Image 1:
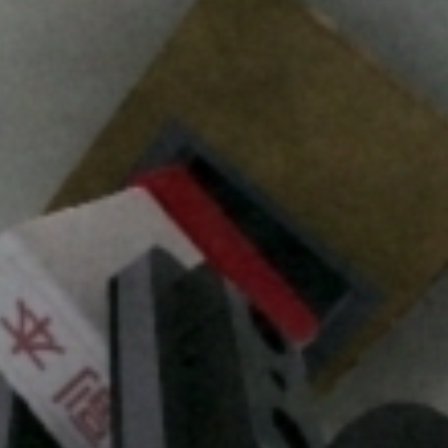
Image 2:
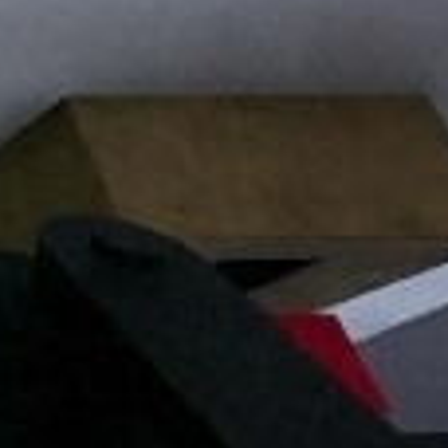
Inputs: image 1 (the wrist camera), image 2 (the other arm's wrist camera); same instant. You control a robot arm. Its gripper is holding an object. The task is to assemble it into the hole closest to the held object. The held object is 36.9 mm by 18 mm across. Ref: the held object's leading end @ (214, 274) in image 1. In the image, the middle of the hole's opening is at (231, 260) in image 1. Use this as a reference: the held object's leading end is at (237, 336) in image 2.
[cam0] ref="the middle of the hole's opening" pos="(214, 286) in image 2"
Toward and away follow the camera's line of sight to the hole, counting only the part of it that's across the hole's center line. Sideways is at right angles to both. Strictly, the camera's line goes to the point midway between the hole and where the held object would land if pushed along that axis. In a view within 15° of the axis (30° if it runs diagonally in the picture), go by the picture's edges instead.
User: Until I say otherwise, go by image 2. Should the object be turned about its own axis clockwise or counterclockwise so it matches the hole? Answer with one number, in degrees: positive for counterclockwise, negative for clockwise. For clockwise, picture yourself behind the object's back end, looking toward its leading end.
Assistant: 7.6
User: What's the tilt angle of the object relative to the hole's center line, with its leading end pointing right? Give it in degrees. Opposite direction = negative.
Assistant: -1.9
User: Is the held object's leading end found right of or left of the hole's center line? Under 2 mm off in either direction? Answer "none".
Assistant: none
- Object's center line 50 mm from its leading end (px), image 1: (106, 342)
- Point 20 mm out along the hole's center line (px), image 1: (202, 283)
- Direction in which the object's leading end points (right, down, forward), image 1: [0.34, -0.14, 0.93]
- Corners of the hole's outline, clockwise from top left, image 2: (115, 310), (224, 259), (325, 258), (205, 309)
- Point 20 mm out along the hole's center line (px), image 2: (258, 375)
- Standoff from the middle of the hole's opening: 11.5 mm
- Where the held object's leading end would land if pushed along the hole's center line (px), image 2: (213, 286)
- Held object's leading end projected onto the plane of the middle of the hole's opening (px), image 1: (229, 262)
